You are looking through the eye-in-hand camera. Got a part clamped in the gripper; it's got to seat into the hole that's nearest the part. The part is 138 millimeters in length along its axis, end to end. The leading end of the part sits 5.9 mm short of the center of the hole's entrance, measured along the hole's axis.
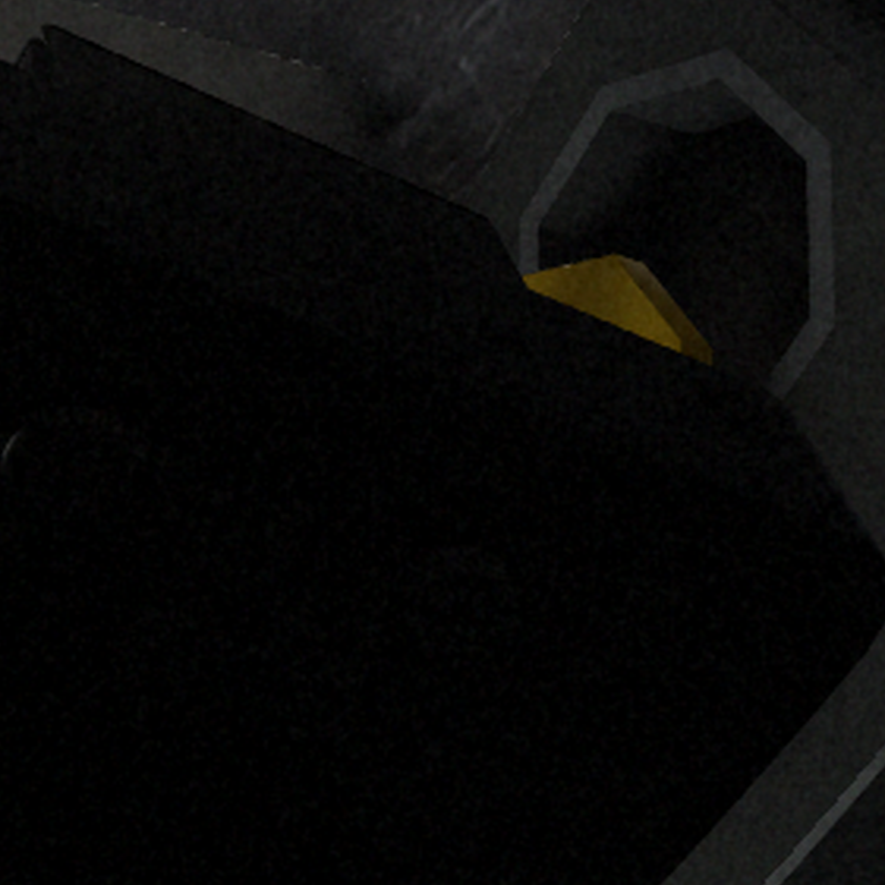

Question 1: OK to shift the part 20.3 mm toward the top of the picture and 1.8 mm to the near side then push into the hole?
No. Swing the part's rear end 5° toward the bottom of the picture and 4° to the near side, pivoting on its leading end. Then make that move, and guide it straight in.
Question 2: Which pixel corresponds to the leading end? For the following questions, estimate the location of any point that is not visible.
(578,446)
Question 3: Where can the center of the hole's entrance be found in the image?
(665,269)
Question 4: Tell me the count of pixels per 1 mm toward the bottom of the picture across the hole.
9.3
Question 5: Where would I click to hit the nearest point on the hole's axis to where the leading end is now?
(629,260)
